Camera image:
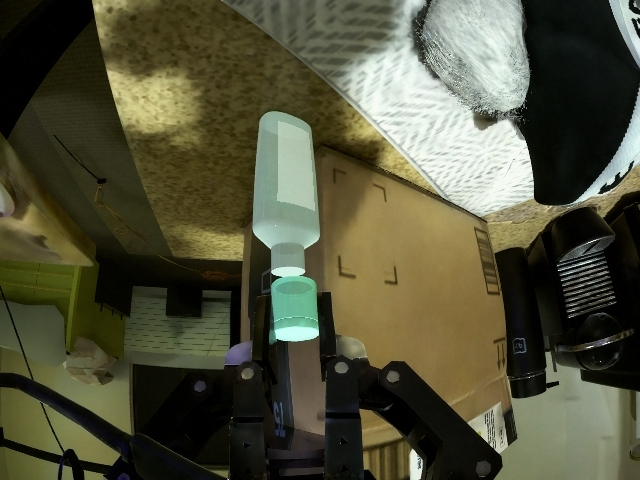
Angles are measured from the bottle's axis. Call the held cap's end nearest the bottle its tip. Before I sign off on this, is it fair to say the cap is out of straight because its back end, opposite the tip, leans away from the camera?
No

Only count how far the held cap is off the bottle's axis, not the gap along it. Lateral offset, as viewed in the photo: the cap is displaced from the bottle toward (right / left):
Right

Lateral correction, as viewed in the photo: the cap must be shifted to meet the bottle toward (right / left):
Left

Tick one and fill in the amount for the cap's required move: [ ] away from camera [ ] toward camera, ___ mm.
Away from camera, 3.5 mm
